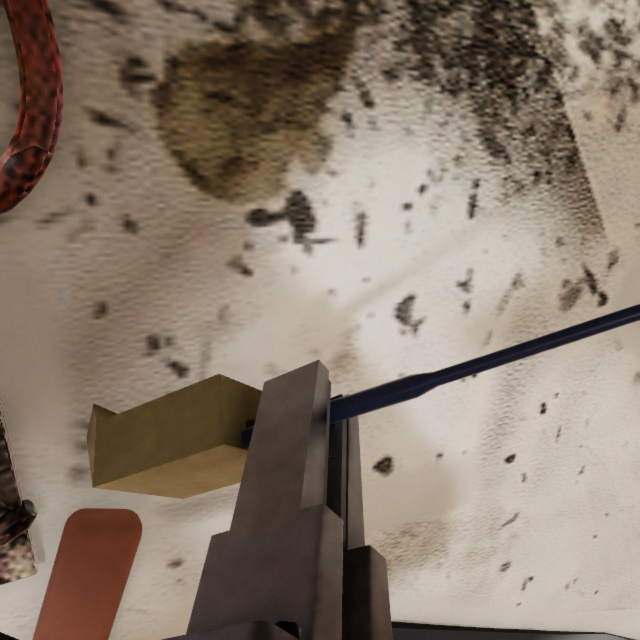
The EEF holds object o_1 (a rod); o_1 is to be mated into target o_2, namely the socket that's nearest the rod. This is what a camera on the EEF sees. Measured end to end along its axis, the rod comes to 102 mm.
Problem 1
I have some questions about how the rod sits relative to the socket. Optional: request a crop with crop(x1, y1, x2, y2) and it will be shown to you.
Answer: crop(190, 390, 290, 490)
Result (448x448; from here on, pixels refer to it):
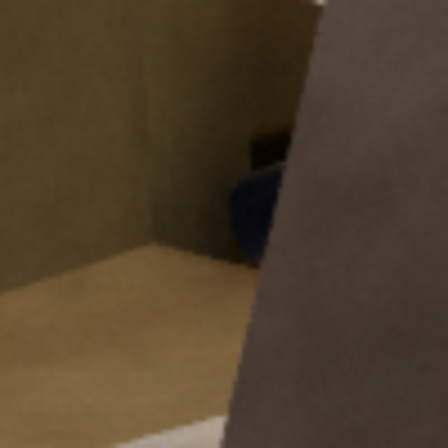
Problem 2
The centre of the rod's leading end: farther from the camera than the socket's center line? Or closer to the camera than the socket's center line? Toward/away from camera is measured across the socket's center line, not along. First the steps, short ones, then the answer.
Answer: Leading end at x=256, y=220, socket at x=282, y=169
Gap along the axis ≈ 0.7 mm
Pushed straight in, it lands at x=246, y=223
Its miss has a component of 50.1 px closer to the camera
Scale that way ≈ 10.17 px/mm
Offset = 50.1 / 10.17 = 4.9 mm
Answer: Closer
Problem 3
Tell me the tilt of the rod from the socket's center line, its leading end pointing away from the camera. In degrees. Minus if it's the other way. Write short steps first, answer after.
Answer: If it were straight, the rod would be seen about 55° from end-on
It's seen about 54° from end-on
Its back end leans 55 - 54 = 1° closer to the camera, so its leading end points farther from the camera
Answer: 1
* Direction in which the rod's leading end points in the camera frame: [-0.84, 0.34, 0.42]
